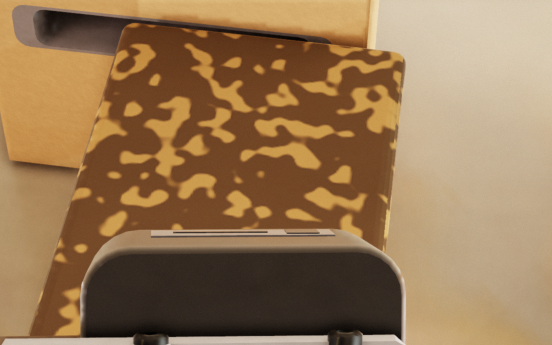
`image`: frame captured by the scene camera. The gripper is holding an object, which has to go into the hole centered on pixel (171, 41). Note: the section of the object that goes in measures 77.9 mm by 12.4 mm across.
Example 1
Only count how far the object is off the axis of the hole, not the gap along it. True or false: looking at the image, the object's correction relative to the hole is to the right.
False
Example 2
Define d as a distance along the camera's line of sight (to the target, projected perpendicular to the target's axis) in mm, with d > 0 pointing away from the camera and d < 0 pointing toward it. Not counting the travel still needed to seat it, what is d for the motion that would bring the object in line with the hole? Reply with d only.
11.4
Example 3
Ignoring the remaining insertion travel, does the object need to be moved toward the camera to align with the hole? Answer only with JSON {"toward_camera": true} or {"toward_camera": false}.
{"toward_camera": false}
